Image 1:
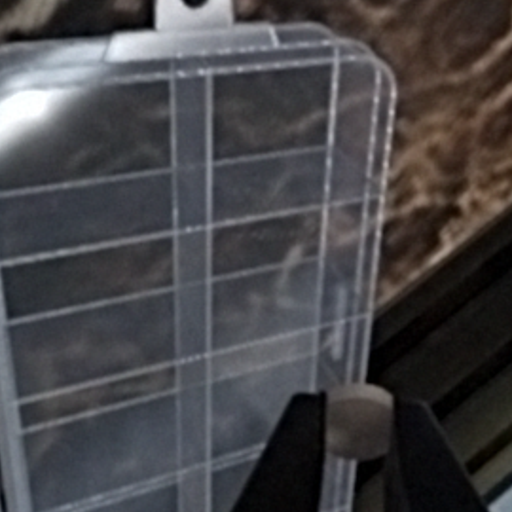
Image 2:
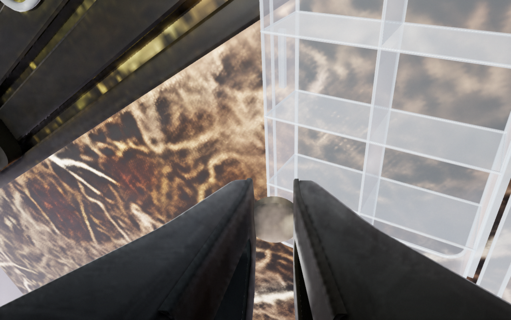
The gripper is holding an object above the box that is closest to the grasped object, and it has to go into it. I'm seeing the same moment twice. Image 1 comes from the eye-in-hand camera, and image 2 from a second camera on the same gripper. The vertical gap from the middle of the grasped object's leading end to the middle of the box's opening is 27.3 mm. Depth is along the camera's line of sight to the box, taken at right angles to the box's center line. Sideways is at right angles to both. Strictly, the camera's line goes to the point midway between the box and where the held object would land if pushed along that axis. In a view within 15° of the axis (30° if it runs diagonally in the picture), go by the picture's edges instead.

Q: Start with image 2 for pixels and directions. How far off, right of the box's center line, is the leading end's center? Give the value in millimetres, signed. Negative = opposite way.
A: 13.9

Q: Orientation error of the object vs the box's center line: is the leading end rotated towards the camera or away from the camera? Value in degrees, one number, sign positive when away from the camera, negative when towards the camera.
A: 18

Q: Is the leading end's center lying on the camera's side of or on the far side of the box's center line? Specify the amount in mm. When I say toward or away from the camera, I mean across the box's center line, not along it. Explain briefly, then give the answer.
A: Image 2: leading end at (274, 213), box at (314, 86)
Image 1: leading end at (356, 409), box at (290, 387)
Let g be the gap along the axis, d the offset away from image 2's camera, and s the offset to the right in image 2
s ≈ 13.9 mm
In image 2 it looks 26.7 mm out along the axis: 0.55 g + 0.83 d - 0.1 s = 26.7
In image 1 it looks 7.4 mm out along the axis: 0.75 g - 0.34 d - 0.56 s = 7.4
Solving: g = 27.4 mm, d = 15.7 mm
Answer: Far side, 15.7 mm

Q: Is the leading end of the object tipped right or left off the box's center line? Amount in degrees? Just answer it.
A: Left, 20 deg
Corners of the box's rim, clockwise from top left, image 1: (210, 355), (368, 315), (357, 414), (210, 460)
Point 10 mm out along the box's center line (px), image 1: (313, 426)
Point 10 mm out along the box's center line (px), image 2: (297, 102)
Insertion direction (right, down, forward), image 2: [0.51, -0.50, 0.70]
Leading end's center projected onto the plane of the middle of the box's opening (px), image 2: (320, 156)
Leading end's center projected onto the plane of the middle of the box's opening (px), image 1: (281, 296)
